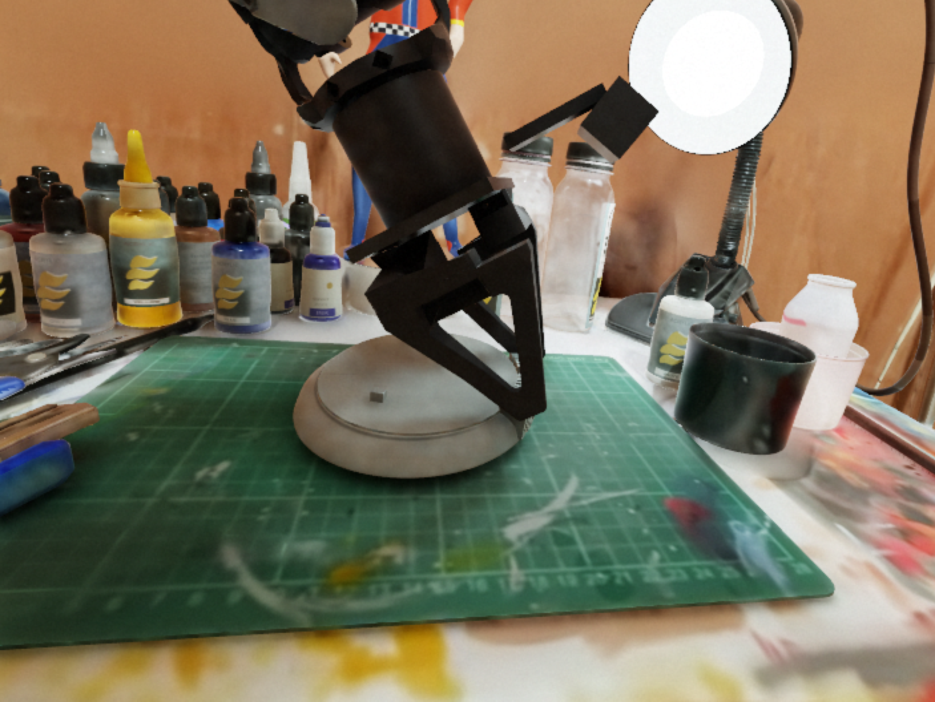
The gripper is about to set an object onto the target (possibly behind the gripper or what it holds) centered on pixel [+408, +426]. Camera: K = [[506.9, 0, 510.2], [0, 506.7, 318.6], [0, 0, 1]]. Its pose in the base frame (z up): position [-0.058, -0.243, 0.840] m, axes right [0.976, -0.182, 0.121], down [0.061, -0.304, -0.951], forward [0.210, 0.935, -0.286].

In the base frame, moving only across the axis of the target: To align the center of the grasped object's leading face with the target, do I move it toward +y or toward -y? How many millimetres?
26.4 mm -y
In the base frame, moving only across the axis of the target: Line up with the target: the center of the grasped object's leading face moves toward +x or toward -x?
-x
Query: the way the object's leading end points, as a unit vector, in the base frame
[0.00, -0.01, -1.00]
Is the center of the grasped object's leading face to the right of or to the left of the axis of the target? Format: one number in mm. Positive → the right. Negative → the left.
6.3
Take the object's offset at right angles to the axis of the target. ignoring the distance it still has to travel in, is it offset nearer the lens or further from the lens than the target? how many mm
further from the lens, 26.7 mm
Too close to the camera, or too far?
Too far.
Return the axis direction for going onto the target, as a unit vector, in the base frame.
[0.00, 0.00, -1.00]
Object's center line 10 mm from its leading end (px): (424, 377)
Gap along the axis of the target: 4.1 mm
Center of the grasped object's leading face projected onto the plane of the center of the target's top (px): (422, 401)
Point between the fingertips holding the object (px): (534, 384)
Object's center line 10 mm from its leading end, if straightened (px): (424, 377)
